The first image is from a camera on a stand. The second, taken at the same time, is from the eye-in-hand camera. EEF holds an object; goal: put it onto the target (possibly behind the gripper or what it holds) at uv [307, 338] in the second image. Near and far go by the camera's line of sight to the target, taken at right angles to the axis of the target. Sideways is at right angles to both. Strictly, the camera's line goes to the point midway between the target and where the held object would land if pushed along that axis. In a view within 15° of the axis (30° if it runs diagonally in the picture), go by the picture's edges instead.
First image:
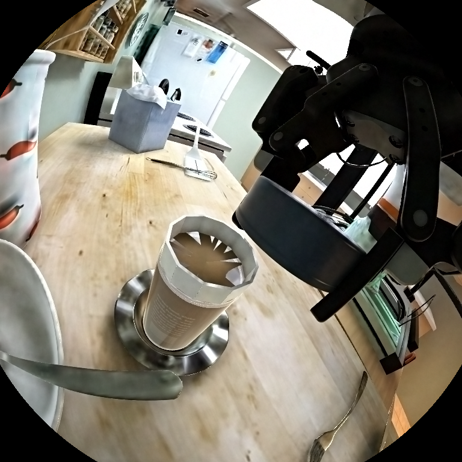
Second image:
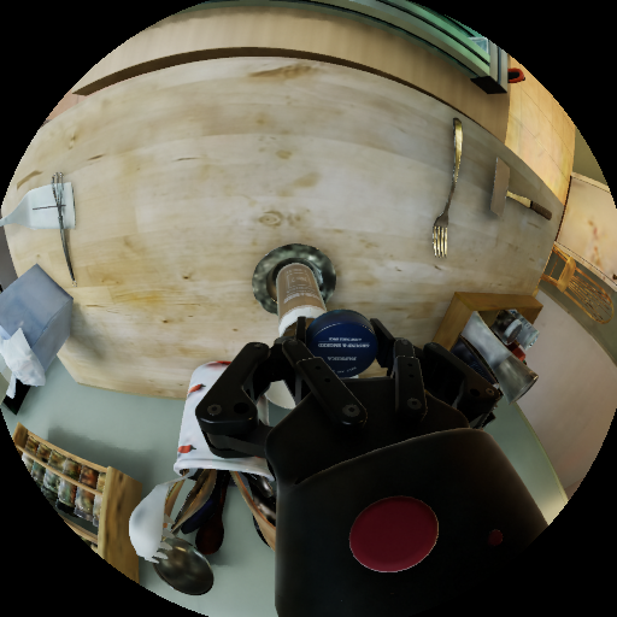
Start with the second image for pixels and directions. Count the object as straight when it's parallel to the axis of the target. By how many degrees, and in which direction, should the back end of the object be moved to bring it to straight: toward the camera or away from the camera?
9°, away from the camera
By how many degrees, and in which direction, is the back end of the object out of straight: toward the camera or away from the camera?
9°, toward the camera
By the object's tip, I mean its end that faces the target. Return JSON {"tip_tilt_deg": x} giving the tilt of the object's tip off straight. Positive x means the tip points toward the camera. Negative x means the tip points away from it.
{"tip_tilt_deg": -9}
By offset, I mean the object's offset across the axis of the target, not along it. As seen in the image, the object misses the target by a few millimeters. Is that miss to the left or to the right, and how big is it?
To the right, 23.5 mm
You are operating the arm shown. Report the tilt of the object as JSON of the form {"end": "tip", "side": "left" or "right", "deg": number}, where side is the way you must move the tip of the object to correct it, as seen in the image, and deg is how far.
{"end": "tip", "side": "left", "deg": 5}
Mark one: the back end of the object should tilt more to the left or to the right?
right
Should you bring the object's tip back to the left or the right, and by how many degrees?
The left, 5°
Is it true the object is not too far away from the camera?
Yes
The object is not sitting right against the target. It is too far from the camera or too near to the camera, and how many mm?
Too near to the camera, by 9.8 mm.
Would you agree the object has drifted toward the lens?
Yes
